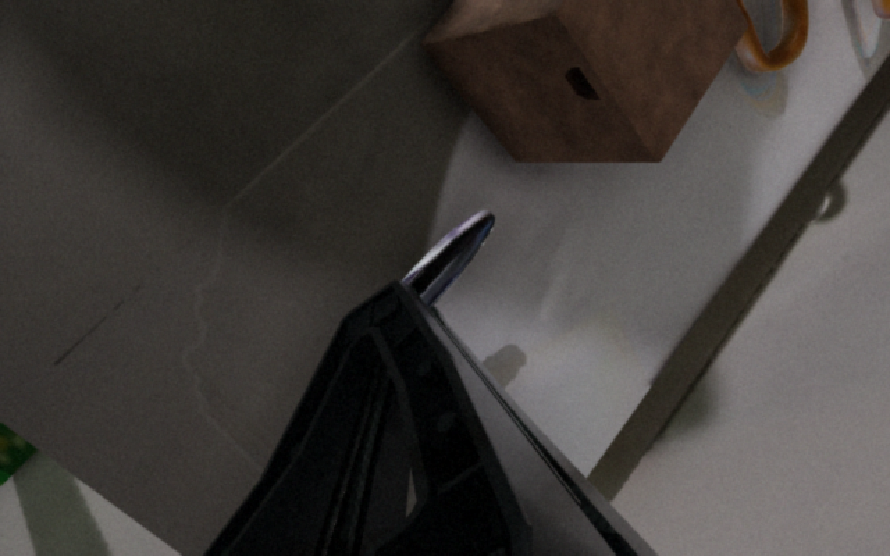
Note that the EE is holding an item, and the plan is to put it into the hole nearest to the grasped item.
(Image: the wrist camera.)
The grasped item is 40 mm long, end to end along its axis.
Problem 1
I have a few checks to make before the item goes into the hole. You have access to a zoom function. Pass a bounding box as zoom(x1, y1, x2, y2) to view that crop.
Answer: zoom(320, 0, 660, 340)
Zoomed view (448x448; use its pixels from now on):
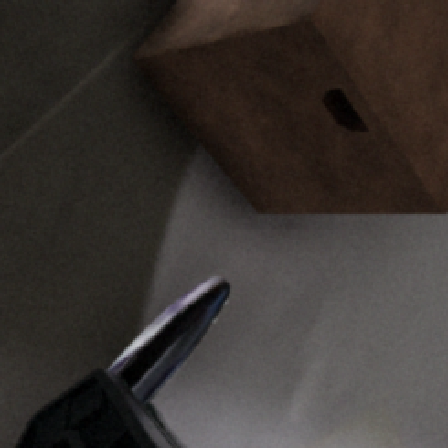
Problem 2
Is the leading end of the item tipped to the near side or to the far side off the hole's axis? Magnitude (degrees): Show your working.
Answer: If it were straight, the item would be seen about 69° from end-on
It's seen about 81° from end-on
Its rear end leans 81 - 69 = 12° to the far side, so its leading end points to the near side
=> 12° to the near side
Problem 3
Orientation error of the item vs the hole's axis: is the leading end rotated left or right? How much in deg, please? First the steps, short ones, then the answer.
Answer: Leading end at (221, 279)
10 mm back along its center line: (173, 332)
If it were straight, that would be at (181, 335)
The difference has a component of 8.6 px left
At about 7.31 px/mm, that's 8.6 / 7.31 = 1.2 mm
Its rear end leans asin(1.2 / 10) = 7° that way, so its leading end points right
=> 7° right
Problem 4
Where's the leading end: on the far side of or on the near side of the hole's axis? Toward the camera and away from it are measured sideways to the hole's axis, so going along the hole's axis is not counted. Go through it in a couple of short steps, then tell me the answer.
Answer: Leading end at (221, 279), hole at (342, 111)
Gap along the axis ≈ 33.6 mm
Pushed straight in, it lands at (345, 104)
Its miss has a component of 7.4 px to the near side
Scale that way ≈ 3.82 px/mm
Offset = 7.4 / 3.82 = 1.9 mm
=> Near side
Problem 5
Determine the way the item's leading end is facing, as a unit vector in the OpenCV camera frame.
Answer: [0.67, -0.74, 0.06]
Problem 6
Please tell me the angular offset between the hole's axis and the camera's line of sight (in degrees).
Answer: 57
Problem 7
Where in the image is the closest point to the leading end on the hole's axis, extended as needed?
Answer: (219, 283)
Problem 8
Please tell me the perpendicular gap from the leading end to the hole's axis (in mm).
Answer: 2.0
